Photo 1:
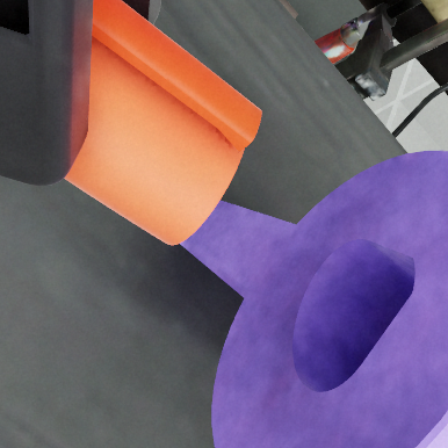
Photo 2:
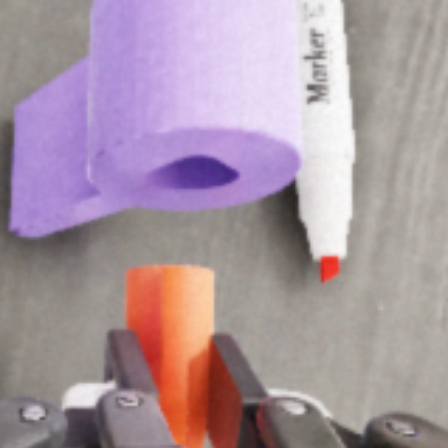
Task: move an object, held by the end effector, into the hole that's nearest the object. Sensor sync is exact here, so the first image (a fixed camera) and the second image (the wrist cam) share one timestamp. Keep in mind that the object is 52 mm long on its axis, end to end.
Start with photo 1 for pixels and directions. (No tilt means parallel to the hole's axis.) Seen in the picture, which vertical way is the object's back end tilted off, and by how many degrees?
Down, 2°
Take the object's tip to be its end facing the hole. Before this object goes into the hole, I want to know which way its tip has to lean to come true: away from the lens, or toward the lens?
Away from the lens
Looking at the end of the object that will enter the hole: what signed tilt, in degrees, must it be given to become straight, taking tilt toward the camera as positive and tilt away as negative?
-2°
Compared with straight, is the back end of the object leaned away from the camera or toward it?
Away from the camera
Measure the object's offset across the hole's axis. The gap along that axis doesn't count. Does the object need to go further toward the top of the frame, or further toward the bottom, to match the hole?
Further toward the bottom
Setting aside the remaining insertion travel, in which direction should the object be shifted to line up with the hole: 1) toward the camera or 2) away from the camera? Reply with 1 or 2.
1
